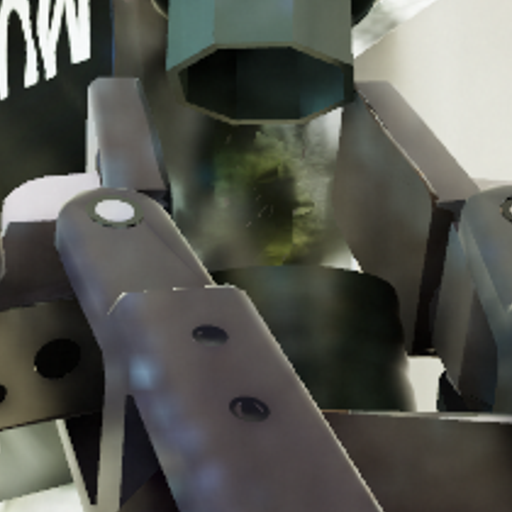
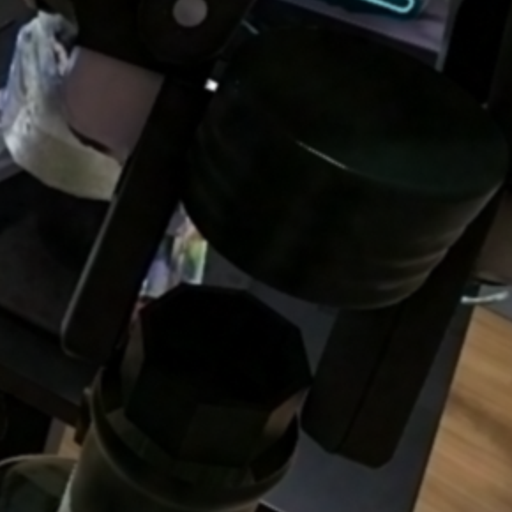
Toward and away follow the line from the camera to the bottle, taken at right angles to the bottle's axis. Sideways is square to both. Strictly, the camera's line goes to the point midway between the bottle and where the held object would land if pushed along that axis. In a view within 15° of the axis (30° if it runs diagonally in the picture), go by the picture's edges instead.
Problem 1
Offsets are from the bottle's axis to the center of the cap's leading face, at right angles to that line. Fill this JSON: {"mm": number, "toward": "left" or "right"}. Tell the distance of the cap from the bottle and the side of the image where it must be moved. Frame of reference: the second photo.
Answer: {"mm": 2.2, "toward": "left"}
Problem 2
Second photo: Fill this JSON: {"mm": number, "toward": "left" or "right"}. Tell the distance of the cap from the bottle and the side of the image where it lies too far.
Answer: {"mm": 2.2, "toward": "right"}
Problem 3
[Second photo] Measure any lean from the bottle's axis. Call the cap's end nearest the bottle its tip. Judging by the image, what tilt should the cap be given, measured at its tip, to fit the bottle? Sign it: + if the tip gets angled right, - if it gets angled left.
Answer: 6°
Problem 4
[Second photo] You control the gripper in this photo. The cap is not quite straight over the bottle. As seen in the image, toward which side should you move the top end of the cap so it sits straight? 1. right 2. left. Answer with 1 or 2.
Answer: 2
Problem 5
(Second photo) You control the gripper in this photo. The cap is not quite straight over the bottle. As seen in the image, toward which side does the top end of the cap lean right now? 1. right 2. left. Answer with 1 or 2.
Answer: 1
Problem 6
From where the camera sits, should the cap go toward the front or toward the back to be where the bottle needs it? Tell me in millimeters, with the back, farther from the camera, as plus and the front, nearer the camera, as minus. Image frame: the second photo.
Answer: +3.7 mm
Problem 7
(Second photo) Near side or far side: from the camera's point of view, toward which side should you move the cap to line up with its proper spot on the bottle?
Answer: Far side
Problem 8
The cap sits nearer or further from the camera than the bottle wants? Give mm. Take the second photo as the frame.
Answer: Nearer, 3.7 mm.
